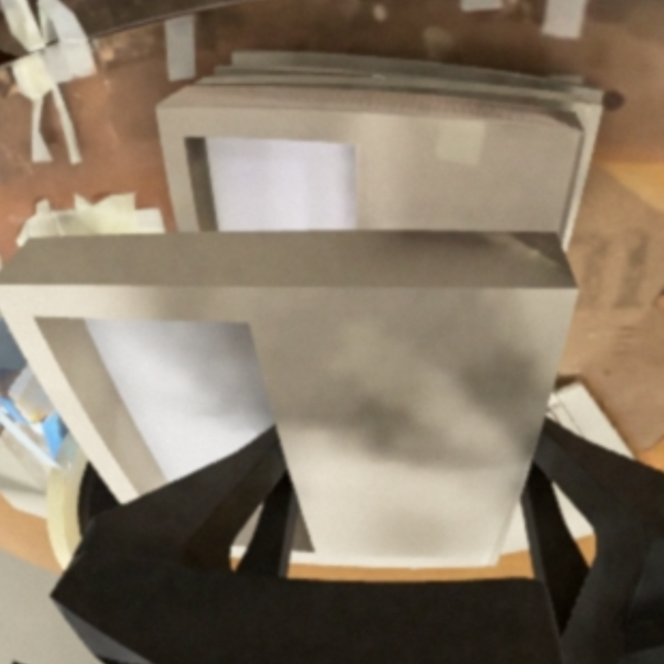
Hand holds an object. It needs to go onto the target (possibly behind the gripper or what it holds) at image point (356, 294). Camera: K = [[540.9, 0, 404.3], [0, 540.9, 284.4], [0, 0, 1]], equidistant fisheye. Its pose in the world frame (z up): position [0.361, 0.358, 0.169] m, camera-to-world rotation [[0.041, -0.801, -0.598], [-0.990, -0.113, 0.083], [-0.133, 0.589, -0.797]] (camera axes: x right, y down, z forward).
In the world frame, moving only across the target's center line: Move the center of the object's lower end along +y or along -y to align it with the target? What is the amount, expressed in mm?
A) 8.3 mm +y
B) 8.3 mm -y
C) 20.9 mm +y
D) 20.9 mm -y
B

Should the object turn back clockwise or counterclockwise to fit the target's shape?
clockwise

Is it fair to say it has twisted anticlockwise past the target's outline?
Yes

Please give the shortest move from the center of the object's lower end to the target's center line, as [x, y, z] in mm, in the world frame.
[11.3, -8.3, 0.0]

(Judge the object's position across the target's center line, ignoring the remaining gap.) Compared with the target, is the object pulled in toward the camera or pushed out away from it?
Pushed out

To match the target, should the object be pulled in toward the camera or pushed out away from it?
Pulled in

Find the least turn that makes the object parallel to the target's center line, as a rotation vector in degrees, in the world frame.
[-7, 1, 0]

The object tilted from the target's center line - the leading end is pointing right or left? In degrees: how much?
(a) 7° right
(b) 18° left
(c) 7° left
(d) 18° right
c

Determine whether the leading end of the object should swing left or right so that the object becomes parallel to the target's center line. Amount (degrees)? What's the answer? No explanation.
7° right

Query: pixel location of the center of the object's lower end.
(296, 415)

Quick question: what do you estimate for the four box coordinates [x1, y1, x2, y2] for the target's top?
[153, 104, 588, 434]

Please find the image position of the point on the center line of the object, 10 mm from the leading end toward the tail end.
(291, 445)

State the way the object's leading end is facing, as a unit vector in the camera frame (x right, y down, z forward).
[0.01, -0.61, 0.79]

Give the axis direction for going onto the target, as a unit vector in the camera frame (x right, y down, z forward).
[0.13, -0.59, 0.80]

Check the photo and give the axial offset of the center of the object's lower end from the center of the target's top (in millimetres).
41.9

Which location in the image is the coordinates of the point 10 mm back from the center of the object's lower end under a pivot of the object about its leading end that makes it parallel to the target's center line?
(286, 444)

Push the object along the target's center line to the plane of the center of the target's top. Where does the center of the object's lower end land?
(331, 318)
